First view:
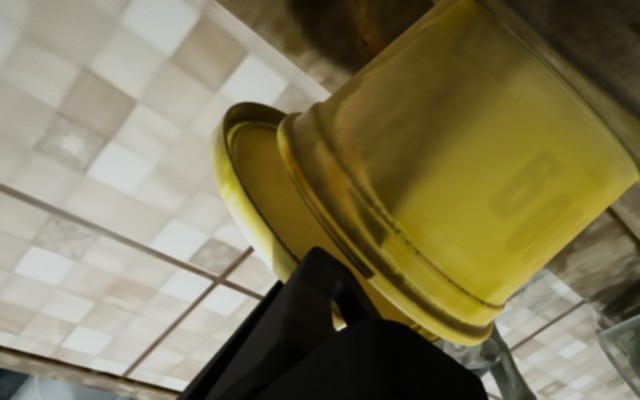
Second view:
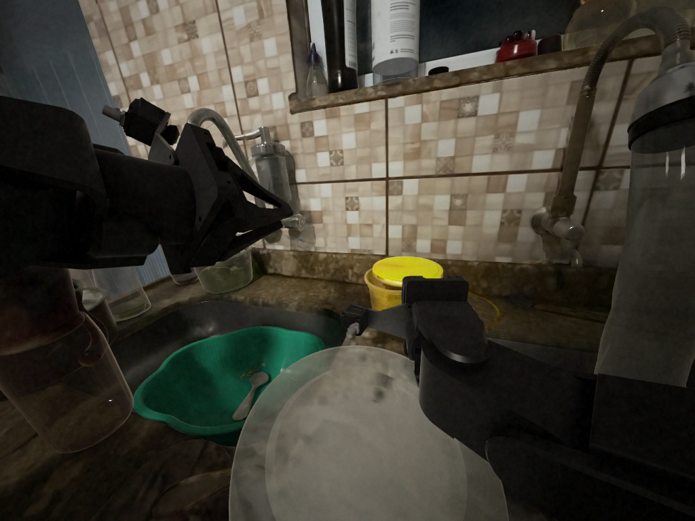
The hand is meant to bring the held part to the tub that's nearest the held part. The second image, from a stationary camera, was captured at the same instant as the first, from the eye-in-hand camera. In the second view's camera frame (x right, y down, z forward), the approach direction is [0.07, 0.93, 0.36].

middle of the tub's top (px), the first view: x=385, y=220
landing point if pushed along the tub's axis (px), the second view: x=406, y=275
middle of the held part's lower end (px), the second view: x=406, y=272
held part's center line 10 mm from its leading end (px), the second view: x=406, y=267
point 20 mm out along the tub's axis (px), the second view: x=397, y=265
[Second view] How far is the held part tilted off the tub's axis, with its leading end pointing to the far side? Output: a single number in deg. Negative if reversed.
-1
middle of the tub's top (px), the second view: x=397, y=275
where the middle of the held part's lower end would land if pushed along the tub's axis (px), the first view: x=357, y=199
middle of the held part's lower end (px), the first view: x=346, y=209
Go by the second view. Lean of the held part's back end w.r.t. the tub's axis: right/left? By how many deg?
0°
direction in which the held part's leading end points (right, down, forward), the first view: [0.68, -0.64, -0.35]
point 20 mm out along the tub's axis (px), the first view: x=350, y=251
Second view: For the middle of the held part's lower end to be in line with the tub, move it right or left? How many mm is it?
16 mm left
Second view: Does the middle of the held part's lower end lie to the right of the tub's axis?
yes
